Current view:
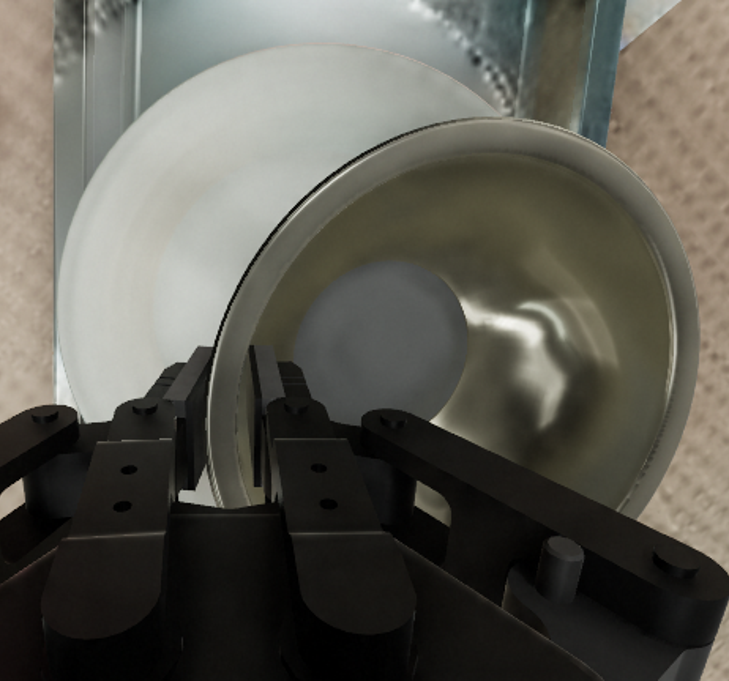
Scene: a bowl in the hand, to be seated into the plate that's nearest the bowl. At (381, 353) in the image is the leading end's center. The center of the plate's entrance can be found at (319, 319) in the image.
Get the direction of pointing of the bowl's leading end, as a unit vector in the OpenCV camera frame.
[-0.22, -0.23, 0.95]
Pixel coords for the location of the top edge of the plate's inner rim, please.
(324, 55)
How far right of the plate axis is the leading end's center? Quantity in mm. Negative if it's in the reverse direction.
+19
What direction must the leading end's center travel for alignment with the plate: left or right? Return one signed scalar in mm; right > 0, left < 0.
-19
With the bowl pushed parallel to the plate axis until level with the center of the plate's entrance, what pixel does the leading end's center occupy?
(372, 346)
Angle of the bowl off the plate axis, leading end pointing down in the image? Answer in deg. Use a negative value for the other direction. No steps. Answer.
-3
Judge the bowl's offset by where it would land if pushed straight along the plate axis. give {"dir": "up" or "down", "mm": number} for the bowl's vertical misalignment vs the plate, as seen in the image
{"dir": "down", "mm": 10}
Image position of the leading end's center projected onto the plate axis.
(325, 325)
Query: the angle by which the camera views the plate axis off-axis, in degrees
12°
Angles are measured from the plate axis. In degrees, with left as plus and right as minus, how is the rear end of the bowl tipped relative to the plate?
-11°
